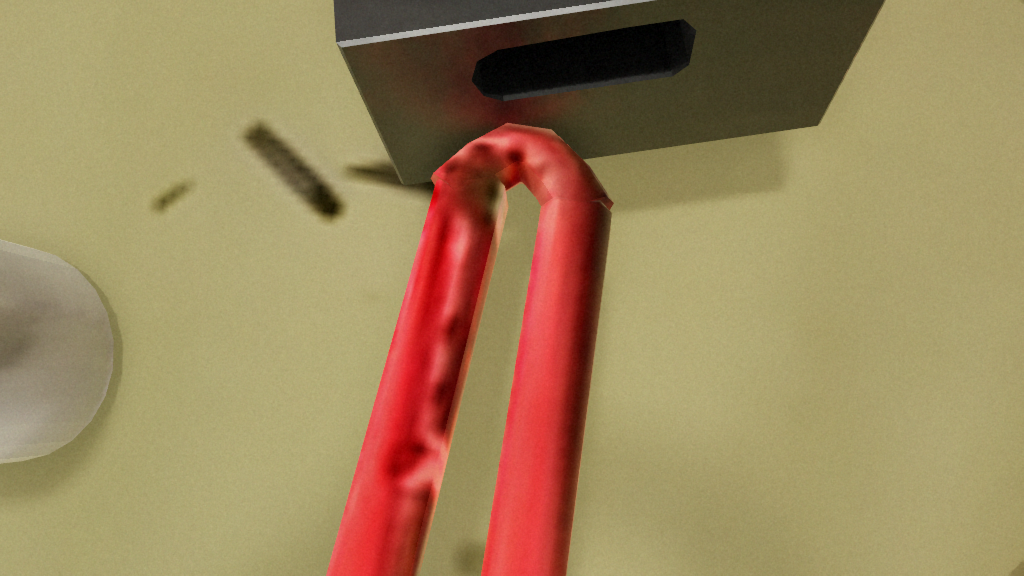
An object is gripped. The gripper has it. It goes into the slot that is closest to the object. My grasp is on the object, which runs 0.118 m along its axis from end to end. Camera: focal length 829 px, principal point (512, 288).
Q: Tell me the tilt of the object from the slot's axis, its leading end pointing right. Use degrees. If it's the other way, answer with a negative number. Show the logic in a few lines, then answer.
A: Leading end at (531, 130)
30 mm back along its center line: (482, 363)
If it were straight, that would be at (565, 368)
The difference has a component of 80.2 px left
At about 9.09 px/mm, that's 80.2 / 9.09 = 8.8 mm
Its back end leans asin(8.8 / 30) = 17° that way, so its leading end points right
Final answer: 17

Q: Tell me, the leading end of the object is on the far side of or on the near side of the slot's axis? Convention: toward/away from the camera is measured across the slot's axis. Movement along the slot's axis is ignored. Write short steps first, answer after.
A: Leading end at (531, 130), slot at (581, 63)
Gap along the axis ≈ 1.0 mm
Pushed straight in, it lands at (530, 123)
Its miss has a component of 50.1 px to the far side
Scale that way ≈ 4.65 px/mm
Offset = 50.1 / 4.65 = 10.8 mm
Final answer: Far side

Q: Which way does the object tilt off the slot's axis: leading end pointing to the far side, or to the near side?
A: Far side

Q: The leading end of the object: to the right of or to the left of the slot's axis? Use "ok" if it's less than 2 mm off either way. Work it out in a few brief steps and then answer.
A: Leading end at (531, 130), slot at (581, 63)
Gap along the axis ≈ 1.0 mm
Pushed straight in, it lands at (530, 123)
Its miss has a component of 59.6 px left
Scale that way ≈ 8.66 px/mm
Offset = 59.6 / 8.66 = 6.9 mm
Final answer: Left

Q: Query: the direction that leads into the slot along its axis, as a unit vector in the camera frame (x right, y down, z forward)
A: [-0.12, -0.94, 0.33]

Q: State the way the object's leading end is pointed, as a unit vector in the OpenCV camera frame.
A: [0.19, -0.92, 0.36]

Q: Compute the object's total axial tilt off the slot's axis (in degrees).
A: 18°
